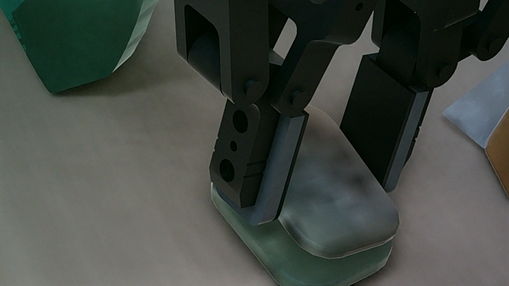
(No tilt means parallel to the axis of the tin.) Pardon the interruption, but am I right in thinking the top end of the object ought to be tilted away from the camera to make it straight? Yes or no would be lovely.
No
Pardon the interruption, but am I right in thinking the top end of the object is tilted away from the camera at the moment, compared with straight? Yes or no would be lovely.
Yes
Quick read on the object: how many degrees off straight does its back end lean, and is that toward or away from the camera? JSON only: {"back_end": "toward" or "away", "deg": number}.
{"back_end": "away", "deg": 6}
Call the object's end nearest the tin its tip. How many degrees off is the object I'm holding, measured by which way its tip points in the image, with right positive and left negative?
-14°
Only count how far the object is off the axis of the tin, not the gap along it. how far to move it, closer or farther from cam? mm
farther, 0.7 mm
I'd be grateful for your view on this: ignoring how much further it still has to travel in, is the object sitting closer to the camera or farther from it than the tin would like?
closer
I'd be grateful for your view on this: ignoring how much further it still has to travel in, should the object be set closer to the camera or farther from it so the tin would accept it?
farther
